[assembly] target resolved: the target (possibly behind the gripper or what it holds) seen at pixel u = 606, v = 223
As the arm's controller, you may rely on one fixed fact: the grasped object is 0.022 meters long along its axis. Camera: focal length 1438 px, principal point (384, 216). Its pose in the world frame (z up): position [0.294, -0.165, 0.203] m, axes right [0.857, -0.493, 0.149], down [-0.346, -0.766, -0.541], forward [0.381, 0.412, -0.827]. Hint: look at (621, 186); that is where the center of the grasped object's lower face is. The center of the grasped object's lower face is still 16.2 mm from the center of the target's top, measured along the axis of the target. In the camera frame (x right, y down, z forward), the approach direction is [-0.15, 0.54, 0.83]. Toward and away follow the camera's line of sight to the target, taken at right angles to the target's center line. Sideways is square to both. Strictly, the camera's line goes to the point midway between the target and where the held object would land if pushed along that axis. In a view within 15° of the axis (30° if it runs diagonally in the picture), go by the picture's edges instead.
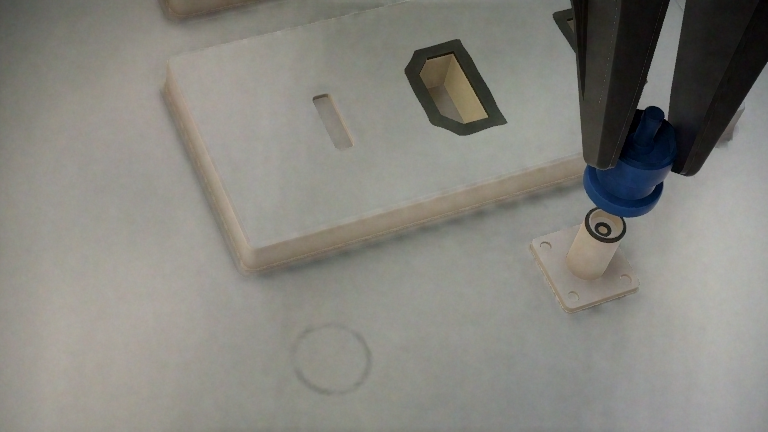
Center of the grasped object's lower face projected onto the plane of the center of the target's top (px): (597, 232)

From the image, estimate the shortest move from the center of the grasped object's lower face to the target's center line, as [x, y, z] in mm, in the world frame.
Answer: [2.8, 1.0, 0.0]

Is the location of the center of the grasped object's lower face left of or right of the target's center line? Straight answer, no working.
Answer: Left

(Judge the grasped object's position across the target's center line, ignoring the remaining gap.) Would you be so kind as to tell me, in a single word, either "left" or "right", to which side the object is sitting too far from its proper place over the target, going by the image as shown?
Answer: left

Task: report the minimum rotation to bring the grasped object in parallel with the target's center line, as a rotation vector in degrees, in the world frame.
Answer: [1, 1, 0]

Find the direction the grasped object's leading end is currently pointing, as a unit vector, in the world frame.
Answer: [0.02, -0.02, -1.00]
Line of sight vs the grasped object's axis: 38°
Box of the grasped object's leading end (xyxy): [582, 153, 659, 219]
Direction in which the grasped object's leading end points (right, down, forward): [-0.12, 0.55, 0.83]
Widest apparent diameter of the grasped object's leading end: 80 px
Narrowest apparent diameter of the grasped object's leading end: 62 px

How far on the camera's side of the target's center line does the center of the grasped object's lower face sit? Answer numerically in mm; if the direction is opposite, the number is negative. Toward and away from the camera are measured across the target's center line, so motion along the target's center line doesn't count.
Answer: 2.9

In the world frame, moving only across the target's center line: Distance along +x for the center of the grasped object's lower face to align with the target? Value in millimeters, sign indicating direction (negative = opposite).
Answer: 2.8

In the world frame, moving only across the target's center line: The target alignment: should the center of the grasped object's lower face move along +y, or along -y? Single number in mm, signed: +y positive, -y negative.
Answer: 1.0
